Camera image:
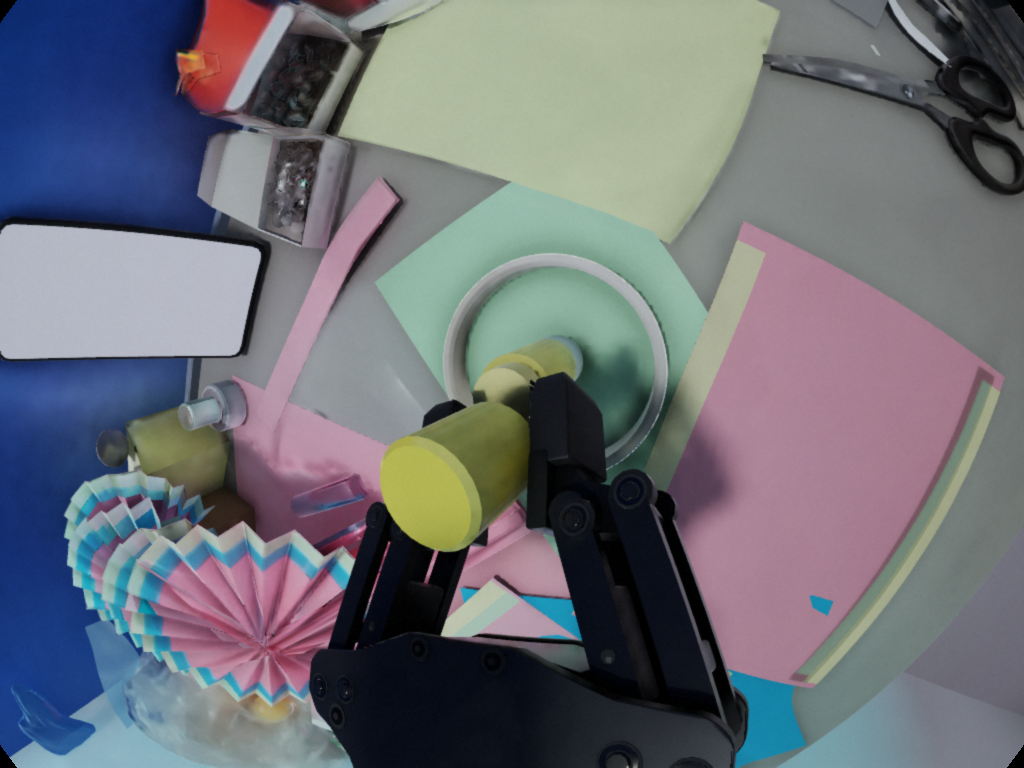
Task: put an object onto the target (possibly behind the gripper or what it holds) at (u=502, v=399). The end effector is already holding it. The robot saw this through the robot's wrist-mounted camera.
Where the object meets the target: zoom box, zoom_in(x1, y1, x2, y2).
zoom_in(380, 340, 600, 560)
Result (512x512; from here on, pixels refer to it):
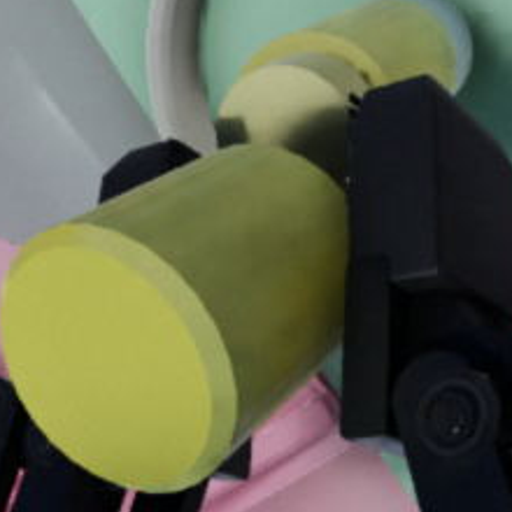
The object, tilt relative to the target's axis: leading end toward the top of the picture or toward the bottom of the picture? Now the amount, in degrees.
1 degree up
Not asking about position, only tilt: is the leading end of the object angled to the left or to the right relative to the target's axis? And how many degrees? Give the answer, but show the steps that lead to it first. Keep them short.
Leading end at [265, 258]
20 mm back along its center line: [131, 349]
If it were straight, that would be at [167, 353]
The difference has a component of 37.8 px to the left
At about 12.75 px/mm, that's 37.8 / 12.75 = 3.0 mm
Its tail end leans asin(3.0 / 20) = 9° that way, so its leading end points to the right
=> 9 degrees right
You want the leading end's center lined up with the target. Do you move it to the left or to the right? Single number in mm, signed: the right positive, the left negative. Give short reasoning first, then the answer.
Leading end at [265, 258], target at [284, 139]
Gap along the axis ≈ 21.9 mm
Pushed straight on, it lands at [336, 188]
Its miss has a component of 51.9 px to the right
Scale that way ≈ 8.88 px/mm
Offset = 51.9 / 8.88 = 5.8 mm
=> -5.8
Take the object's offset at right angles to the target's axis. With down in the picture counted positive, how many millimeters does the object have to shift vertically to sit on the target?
-5.0 mm
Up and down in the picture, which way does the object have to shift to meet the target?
Up
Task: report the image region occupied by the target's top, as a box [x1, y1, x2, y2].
[216, 66, 356, 210]
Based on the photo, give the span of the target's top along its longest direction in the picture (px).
151
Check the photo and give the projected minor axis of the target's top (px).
136
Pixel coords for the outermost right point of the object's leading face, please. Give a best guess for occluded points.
[375, 278]
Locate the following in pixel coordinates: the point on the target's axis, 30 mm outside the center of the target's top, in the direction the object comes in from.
[162, 225]
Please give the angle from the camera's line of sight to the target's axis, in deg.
24
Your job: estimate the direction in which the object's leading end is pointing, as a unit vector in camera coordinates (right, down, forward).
[0.45, -0.20, 0.87]
